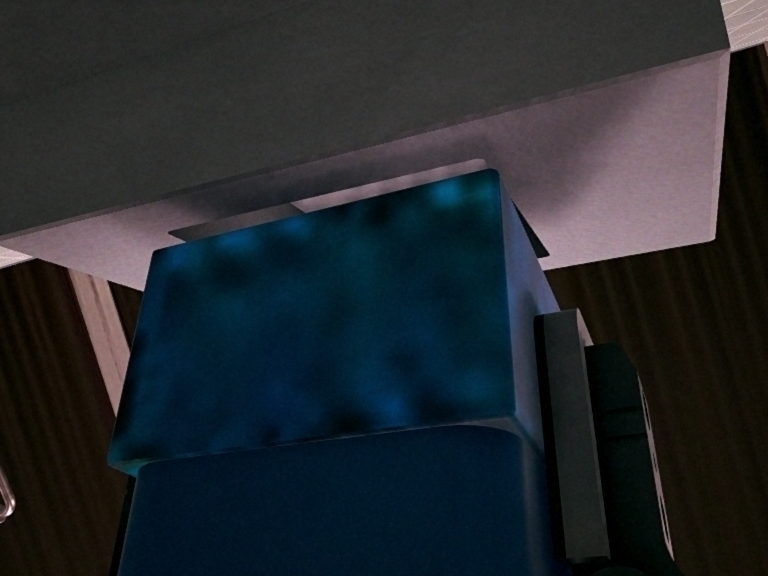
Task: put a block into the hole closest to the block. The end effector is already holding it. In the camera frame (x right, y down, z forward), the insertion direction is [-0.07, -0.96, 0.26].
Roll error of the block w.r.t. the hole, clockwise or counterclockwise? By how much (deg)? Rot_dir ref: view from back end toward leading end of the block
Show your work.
Across its leading end, its midline runs from (245, 328) to (543, 271)
Matched to the hole, that would run from (244, 327) to (543, 271)
So it's rolled about 0°
=> 0°

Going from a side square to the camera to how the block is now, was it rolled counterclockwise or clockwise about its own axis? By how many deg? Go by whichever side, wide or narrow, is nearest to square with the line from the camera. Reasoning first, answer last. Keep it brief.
Across its leading end, its midline runs from (245, 328) to (543, 271)
Square to the camera, that would run from (221, 297) to (544, 306)
So it's rolled about 24° counterclockwise
=> 24° counterclockwise

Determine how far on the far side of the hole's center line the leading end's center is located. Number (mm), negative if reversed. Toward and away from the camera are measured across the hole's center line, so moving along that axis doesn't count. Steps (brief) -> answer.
Leading end at (383, 301), hole at (378, 245)
Gap along the axis ≈ 16.2 mm
Pushed straight in, it lands at (377, 223)
Its miss has a component of 21.7 px to the near side
Scale that way ≈ 1.58 px/mm
Offset = 21.7 / 1.58 = 13.7 mm
=> -13.7

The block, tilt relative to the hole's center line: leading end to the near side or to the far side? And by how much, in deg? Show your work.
If it were straight, the block would be seen about 76° from end-on
It's seen about 60° from end-on
Its back end leans 76 - 60 = 16° to the near side, so its leading end points to the far side
=> 16° to the far side

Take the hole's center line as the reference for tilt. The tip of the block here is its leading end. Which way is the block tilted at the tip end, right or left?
Right
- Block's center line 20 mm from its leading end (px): (380, 397)
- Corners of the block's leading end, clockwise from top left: (149, 250), (496, 164), (576, 344), (314, 384)
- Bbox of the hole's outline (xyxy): [164, 157, 551, 298]
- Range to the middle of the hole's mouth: 16.2 cm
